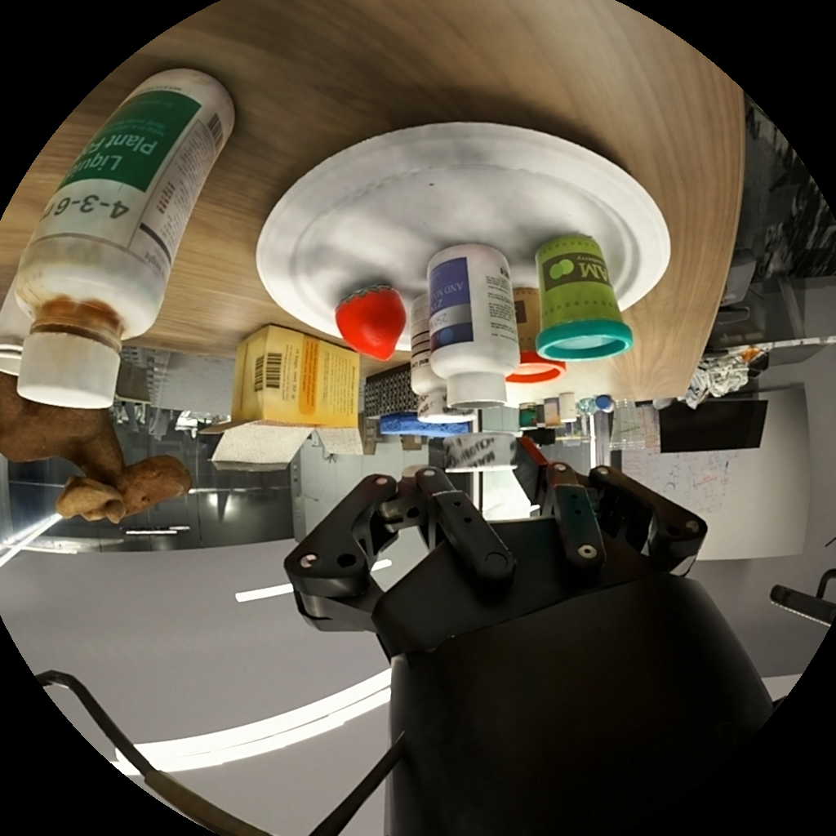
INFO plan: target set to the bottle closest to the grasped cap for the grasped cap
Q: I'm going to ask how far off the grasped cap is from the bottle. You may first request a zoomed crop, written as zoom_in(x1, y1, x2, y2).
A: zoom_in(420, 360, 550, 490)
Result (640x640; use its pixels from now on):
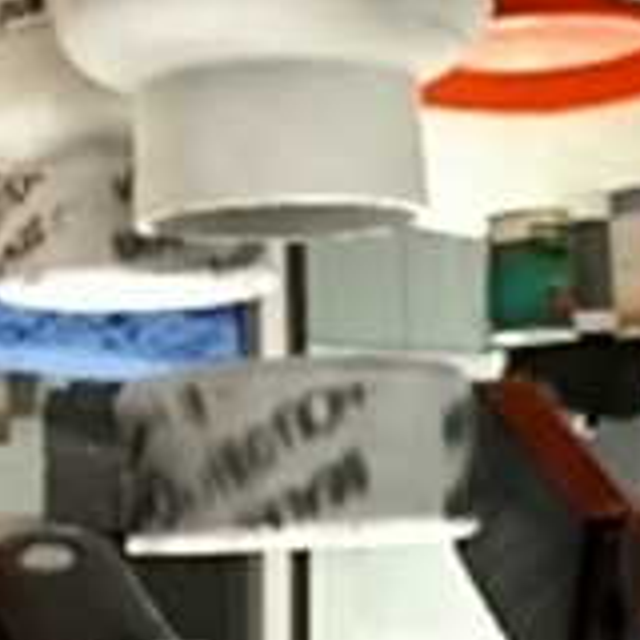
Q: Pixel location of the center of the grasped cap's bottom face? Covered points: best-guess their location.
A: [292, 377]
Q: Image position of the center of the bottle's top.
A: [283, 222]
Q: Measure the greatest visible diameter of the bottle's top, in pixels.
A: 296 px
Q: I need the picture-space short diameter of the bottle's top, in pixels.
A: 40 px
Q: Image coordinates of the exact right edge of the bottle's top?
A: [433, 217]
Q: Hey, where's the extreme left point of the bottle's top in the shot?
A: [132, 228]
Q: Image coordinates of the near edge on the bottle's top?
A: [282, 200]
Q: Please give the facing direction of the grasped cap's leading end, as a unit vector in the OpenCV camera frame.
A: [-0.02, -0.98, 0.18]
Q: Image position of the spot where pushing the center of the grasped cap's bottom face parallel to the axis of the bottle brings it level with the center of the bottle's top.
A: [288, 233]
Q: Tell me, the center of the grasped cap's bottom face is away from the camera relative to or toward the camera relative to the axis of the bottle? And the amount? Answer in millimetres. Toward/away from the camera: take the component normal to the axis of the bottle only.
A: Hard to tell from this view: probably between 5 mm away and 19 mm away. A closer look or another angle would help.
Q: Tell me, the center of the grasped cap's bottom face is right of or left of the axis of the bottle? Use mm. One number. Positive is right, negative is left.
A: 0
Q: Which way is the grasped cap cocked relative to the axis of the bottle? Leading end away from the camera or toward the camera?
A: away
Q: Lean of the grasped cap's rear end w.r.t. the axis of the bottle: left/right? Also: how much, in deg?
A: right, 1 degree
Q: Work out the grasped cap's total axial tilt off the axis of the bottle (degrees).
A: 5 degrees
